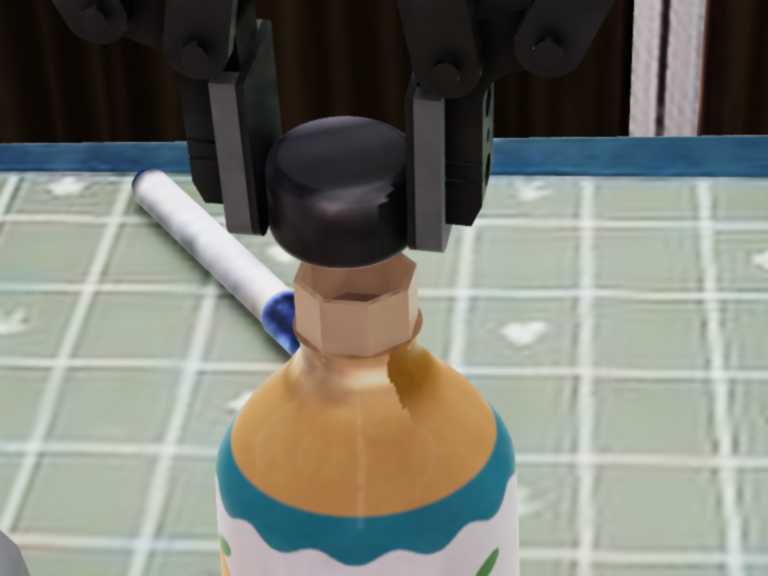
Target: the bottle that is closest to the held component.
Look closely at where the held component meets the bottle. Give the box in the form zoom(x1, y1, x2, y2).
zoom(240, 130, 460, 350)
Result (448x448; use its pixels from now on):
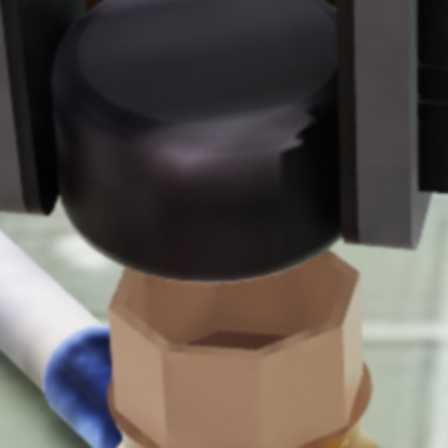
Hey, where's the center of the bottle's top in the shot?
[233, 289]
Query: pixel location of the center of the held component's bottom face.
[214, 200]
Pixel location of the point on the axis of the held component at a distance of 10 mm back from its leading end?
[211, 114]
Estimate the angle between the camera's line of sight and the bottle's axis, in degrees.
57
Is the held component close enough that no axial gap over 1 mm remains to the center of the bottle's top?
No
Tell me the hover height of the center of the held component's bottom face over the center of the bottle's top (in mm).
7.3
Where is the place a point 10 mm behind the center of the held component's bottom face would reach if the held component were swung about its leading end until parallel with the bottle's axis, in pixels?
[209, 111]
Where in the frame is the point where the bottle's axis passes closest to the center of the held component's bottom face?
[229, 224]
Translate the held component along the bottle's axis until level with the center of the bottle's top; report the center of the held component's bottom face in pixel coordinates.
[218, 264]
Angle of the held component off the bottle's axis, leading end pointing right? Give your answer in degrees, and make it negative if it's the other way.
-1
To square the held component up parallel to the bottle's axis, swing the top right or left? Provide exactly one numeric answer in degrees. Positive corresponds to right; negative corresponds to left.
-1
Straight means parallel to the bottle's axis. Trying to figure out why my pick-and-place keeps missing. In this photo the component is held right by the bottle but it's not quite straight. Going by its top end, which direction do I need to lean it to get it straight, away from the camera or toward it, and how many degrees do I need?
Away from the camera, 4°
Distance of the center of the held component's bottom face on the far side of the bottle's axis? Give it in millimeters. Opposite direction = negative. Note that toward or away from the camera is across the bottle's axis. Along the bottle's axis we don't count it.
4.6
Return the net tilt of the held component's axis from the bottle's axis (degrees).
4
